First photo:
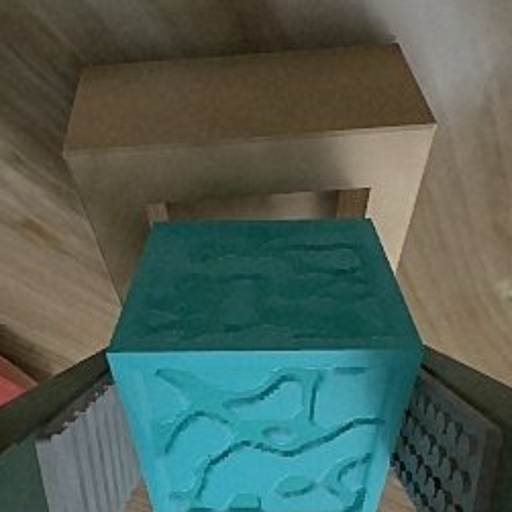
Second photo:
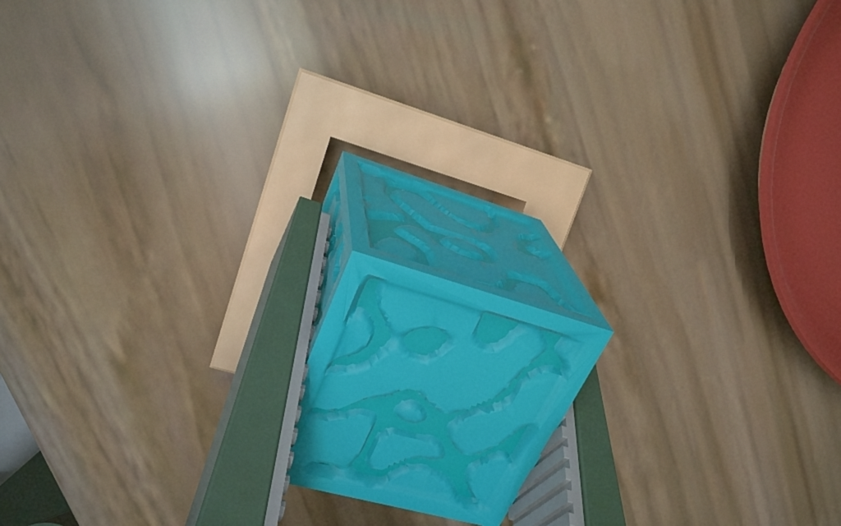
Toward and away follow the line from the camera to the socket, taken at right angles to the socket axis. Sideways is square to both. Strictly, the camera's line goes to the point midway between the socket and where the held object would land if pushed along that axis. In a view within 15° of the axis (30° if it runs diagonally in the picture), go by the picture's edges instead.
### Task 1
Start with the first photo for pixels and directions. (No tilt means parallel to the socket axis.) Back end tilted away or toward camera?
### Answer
toward
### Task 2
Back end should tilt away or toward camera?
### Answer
away
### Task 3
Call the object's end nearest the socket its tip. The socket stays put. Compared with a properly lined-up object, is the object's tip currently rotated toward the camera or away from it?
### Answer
The tip is rotated 14° away from the camera.
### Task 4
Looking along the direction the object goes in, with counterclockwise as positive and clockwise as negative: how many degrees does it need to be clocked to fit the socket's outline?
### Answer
2°
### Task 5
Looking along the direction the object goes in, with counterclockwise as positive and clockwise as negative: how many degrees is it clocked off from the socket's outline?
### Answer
-2°
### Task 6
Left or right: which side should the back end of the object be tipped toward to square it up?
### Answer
Right
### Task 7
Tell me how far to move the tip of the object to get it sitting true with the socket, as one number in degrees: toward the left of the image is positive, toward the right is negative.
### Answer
3°
